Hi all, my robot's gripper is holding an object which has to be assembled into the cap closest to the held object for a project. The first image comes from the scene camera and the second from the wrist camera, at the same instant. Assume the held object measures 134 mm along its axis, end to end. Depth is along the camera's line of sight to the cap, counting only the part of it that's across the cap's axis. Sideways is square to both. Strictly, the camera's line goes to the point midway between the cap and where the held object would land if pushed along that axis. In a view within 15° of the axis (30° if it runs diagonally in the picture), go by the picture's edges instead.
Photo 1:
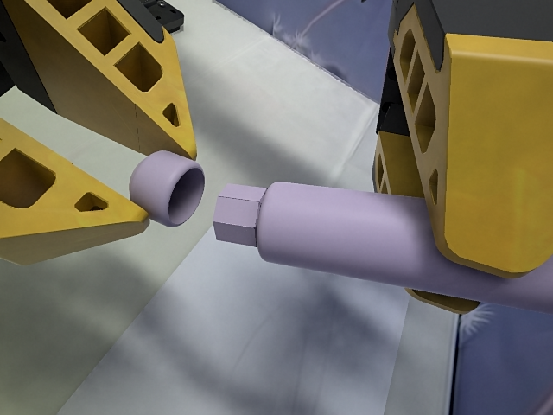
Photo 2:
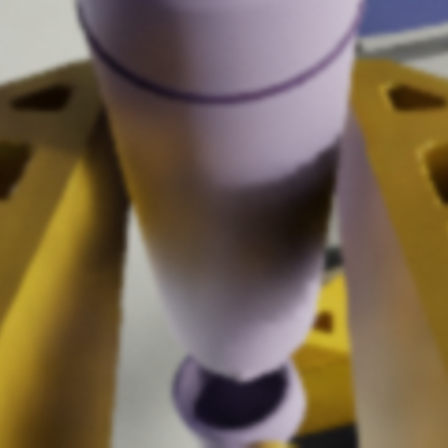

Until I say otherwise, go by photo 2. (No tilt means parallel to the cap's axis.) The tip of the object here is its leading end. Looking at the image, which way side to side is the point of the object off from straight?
Left
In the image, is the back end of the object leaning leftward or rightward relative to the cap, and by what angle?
Rightward, 4.6°
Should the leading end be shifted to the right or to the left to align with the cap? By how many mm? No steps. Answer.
Left, 5 mm
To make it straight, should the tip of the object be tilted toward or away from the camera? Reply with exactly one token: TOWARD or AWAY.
TOWARD
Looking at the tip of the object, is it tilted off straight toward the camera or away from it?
Away
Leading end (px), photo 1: (226, 213)
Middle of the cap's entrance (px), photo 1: (187, 196)
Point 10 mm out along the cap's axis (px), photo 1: (216, 208)
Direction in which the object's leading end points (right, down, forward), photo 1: [-0.96, -0.13, 0.25]
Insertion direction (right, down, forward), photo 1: [-0.91, -0.36, 0.20]
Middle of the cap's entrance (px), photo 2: (232, 383)
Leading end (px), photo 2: (242, 333)
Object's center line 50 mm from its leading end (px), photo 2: (233, 205)
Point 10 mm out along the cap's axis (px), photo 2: (221, 359)
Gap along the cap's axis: 16 mm
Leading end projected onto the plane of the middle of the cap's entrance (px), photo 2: (258, 371)
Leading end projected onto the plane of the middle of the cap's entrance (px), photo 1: (179, 193)
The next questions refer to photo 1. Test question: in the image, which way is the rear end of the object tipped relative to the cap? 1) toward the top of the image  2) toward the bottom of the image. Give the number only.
1
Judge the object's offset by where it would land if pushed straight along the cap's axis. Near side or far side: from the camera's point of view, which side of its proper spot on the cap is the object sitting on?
Near side
